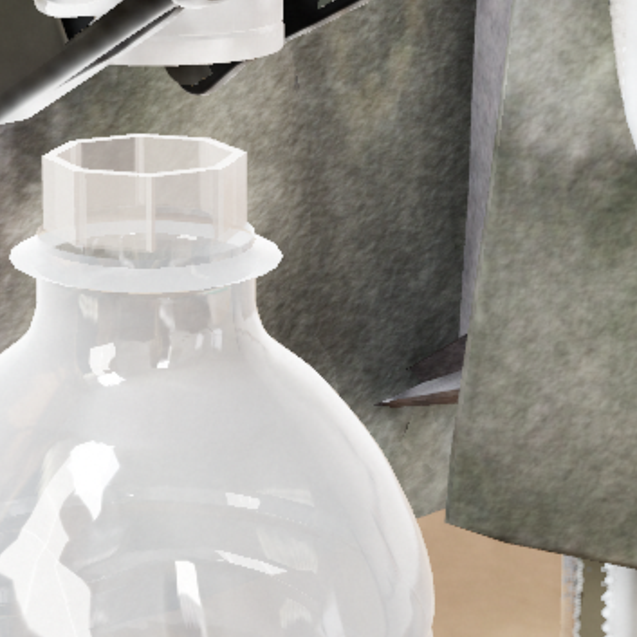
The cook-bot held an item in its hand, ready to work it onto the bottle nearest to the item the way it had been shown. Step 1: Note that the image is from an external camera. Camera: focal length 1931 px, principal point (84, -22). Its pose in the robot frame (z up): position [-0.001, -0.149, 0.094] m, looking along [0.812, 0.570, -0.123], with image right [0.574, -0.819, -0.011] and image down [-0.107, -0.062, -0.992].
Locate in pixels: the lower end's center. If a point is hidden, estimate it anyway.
(154, 45)

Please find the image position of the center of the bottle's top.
(143, 153)

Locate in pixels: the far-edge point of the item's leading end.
(154, 28)

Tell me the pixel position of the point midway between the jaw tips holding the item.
(66, 25)

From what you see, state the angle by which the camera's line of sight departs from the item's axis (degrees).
81.5

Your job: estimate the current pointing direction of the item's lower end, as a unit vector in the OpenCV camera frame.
[0.01, 0.99, 0.11]

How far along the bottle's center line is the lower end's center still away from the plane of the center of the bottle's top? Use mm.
13.2 mm

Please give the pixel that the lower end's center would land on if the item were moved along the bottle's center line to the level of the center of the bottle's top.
(155, 162)

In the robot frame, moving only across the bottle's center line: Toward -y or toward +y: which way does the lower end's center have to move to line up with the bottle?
+y

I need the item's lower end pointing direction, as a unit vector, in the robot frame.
[-0.01, 0.00, -1.00]

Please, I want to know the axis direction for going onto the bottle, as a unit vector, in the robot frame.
[0.00, 0.00, -1.00]

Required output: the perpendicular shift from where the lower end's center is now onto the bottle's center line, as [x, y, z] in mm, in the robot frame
[3.0, 3.5, 0.0]

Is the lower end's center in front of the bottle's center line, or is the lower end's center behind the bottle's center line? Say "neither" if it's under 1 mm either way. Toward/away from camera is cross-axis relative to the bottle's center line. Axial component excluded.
in front

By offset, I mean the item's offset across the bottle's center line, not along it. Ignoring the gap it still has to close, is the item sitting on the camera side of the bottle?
Yes

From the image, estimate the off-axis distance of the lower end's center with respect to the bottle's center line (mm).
4.6
